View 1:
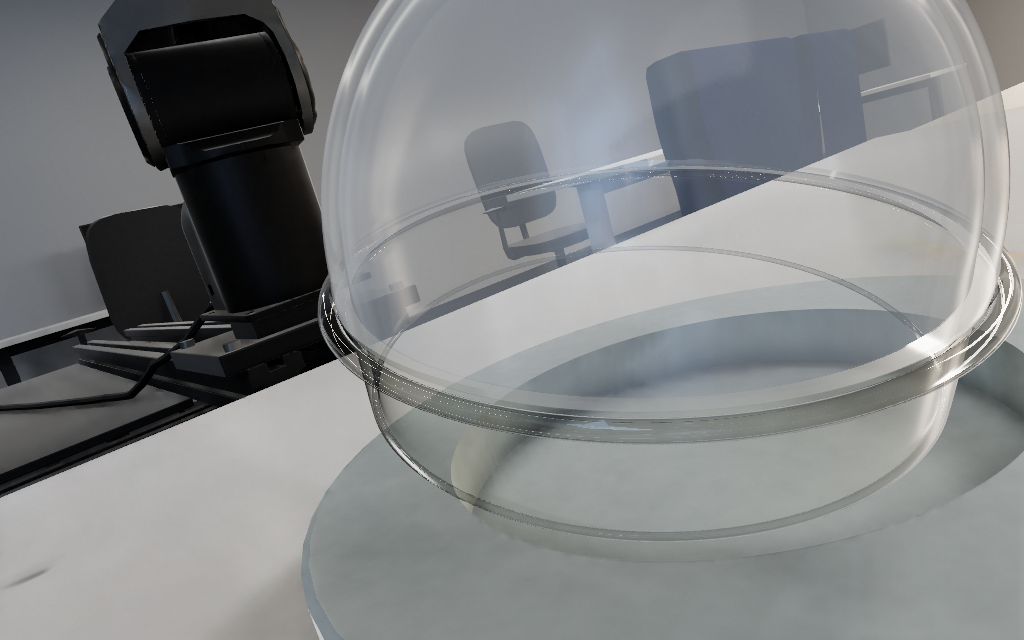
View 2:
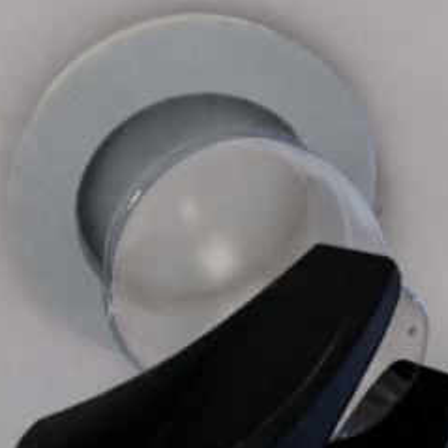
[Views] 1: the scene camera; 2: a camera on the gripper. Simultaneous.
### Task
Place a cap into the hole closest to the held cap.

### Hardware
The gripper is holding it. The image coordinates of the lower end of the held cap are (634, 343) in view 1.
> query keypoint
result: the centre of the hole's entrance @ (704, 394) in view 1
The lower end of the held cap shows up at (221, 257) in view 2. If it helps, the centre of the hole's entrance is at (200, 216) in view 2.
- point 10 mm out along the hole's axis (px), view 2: (205, 230)
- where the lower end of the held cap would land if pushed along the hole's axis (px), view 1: (653, 419)
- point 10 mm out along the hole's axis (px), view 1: (691, 337)
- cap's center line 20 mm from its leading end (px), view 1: (631, 217)
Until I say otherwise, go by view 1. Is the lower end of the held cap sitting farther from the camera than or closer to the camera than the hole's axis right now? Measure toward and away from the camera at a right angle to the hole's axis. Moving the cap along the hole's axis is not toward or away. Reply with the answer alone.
closer
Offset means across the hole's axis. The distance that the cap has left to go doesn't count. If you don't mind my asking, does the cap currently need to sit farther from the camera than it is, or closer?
farther
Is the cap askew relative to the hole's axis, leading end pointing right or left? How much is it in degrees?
11 degrees left
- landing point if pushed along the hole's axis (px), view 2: (214, 238)
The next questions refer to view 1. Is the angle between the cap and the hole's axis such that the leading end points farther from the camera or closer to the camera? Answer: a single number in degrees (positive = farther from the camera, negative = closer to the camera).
13
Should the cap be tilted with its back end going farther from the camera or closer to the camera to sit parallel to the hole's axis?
farther
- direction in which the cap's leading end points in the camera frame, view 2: [-0.55, -0.32, 0.77]
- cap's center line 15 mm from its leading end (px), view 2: (242, 273)
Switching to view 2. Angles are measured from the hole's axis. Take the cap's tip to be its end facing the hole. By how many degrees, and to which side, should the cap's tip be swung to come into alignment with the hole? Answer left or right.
16 degrees, right
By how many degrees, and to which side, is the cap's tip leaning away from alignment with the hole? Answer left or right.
16 degrees, left
